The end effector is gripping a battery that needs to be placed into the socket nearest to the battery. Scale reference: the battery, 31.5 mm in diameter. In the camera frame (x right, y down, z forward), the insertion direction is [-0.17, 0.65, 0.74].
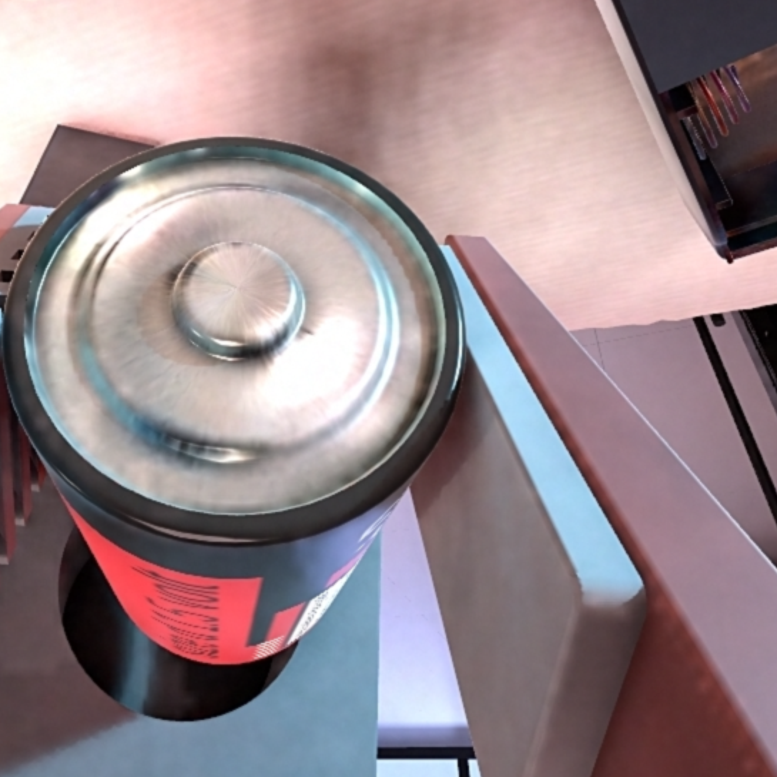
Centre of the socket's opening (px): (186, 575)
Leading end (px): (226, 527)
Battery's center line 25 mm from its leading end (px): (229, 462)
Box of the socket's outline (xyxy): [58, 458, 308, 721]
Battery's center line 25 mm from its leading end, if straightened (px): (261, 439)
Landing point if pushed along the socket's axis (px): (221, 539)
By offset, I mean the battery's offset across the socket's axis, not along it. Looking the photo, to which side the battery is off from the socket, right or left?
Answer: Right
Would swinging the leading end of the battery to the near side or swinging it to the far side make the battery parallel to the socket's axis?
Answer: Near side
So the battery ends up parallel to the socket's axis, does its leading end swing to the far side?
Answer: No
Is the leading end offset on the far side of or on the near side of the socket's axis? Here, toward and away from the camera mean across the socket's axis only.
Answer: Far side
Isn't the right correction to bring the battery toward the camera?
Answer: Yes
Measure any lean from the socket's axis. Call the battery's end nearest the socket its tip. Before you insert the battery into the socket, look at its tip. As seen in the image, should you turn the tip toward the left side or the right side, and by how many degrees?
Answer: The left side, 5 degrees
